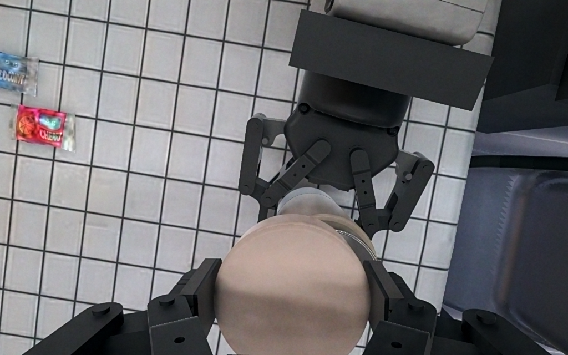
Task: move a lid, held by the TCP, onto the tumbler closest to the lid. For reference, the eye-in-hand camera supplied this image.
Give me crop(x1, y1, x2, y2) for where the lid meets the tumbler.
crop(170, 75, 450, 355)
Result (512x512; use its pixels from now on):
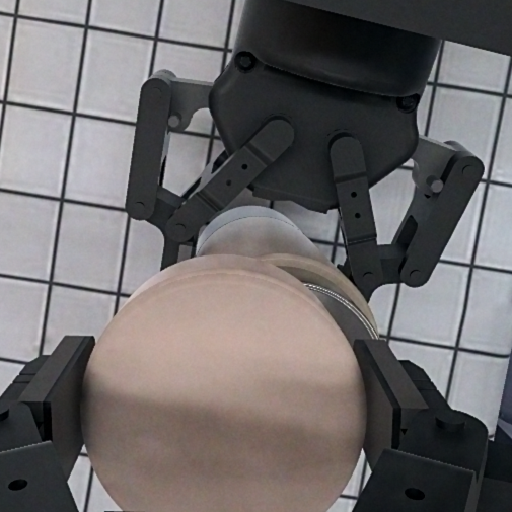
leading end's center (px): (223, 375)
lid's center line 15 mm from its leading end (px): (222, 397)
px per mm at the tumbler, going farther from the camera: 3.5
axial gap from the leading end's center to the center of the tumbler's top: 12.3 mm
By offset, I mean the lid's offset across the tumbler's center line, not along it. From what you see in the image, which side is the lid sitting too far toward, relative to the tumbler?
The left
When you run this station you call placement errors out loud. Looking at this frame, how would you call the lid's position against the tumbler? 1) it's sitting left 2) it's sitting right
1
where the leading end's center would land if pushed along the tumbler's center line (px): (222, 359)
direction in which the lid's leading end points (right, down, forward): [0.03, -0.02, 1.00]
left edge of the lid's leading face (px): (103, 395)
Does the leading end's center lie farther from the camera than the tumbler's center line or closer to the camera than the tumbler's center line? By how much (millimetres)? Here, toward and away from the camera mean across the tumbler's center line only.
8.8 mm closer
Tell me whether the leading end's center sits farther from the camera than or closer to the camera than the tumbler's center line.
closer
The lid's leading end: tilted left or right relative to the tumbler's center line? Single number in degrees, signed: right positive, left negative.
1
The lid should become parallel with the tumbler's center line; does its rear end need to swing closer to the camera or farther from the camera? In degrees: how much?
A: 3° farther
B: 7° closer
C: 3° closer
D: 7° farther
A
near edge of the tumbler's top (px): (269, 280)
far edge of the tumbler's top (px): (304, 475)
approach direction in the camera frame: [0.01, -0.07, 1.00]
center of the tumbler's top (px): (287, 379)
